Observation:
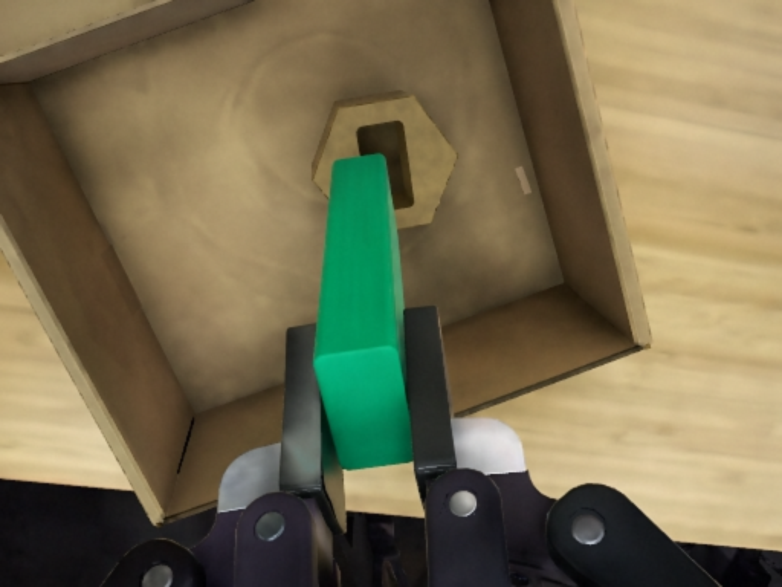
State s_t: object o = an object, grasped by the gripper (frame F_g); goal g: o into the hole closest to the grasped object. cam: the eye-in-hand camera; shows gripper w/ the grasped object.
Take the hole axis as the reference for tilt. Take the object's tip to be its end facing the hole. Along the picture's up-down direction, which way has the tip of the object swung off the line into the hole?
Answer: Upward

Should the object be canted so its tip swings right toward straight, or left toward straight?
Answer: Left

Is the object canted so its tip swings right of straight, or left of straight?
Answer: Right

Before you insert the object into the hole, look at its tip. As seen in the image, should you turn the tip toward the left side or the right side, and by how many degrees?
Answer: The left side, 4 degrees

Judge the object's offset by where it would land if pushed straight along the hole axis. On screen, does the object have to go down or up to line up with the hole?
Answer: Up

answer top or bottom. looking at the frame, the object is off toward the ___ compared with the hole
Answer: bottom

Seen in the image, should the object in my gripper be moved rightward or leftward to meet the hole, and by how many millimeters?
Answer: Rightward, 9.3 mm

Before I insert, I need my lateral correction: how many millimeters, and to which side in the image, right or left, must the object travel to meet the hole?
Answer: 9.3 mm, right

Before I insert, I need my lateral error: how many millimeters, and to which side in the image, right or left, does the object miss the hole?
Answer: 9.3 mm, left
